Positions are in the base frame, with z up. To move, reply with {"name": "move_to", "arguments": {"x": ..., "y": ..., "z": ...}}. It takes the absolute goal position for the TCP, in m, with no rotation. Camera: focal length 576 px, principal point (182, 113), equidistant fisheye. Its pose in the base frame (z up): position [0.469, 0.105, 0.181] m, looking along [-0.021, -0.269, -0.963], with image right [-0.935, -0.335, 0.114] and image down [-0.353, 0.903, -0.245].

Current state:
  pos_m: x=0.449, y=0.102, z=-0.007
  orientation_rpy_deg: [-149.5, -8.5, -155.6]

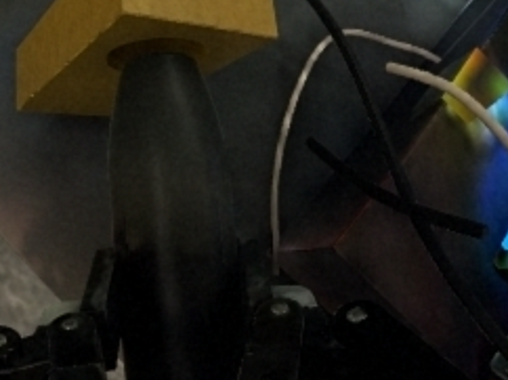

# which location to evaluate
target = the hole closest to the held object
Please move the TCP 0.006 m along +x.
{"name": "move_to", "arguments": {"x": 0.455, "y": 0.102, "z": -0.007}}
